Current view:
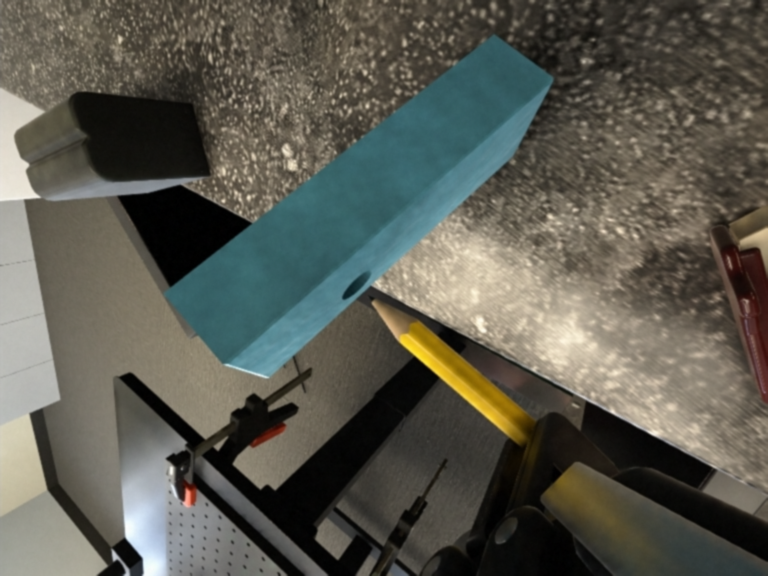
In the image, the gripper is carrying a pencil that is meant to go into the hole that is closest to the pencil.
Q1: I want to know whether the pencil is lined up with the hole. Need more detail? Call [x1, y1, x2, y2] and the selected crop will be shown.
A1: [310, 220, 480, 390]
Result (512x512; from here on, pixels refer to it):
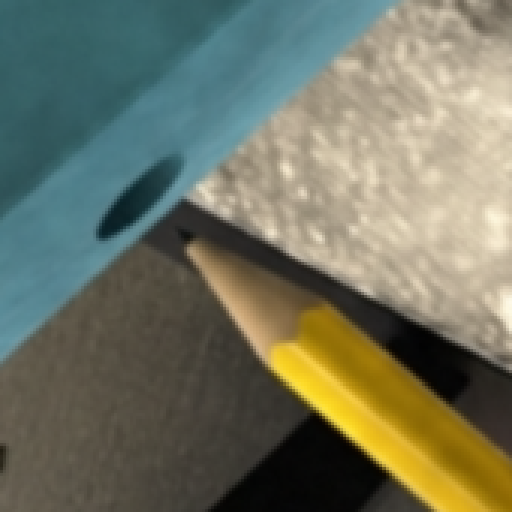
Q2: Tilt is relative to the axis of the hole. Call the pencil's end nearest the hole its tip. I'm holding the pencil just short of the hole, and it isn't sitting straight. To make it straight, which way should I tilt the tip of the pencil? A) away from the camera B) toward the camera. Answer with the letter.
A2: A
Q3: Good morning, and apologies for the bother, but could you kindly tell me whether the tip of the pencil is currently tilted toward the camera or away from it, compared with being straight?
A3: Toward
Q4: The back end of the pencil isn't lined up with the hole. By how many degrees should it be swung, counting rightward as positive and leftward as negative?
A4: -4°
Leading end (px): (172, 226)
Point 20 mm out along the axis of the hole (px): (296, 352)
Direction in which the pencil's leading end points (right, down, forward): [-0.76, -0.65, 0.08]
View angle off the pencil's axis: 84°
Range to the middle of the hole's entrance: 10.7 cm
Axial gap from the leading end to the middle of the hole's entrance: 5 mm
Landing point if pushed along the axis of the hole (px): (136, 190)
